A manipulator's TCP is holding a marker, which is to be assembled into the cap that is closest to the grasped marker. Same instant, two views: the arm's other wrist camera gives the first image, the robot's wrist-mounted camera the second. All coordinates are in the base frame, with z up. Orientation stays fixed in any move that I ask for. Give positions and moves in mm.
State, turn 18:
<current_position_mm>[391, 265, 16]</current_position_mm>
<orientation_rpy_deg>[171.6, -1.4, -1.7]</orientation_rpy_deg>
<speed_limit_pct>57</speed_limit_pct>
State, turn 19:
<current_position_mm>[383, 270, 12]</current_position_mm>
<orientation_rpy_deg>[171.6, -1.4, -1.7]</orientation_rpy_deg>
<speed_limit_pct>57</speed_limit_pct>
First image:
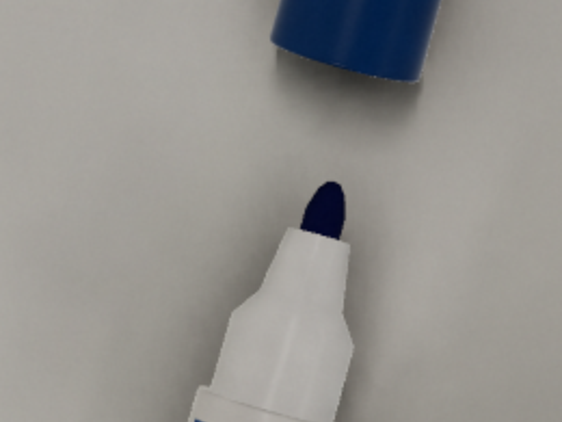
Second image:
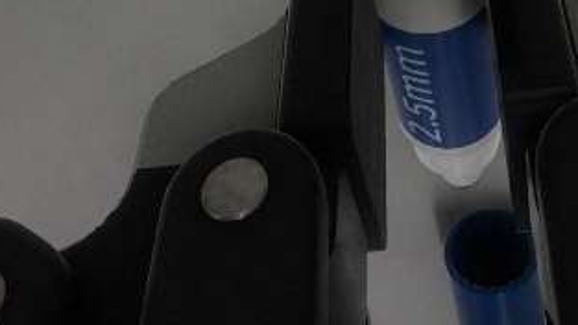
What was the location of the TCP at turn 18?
[391, 265, 16]
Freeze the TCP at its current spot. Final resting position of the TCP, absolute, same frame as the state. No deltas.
[383, 270, 12]
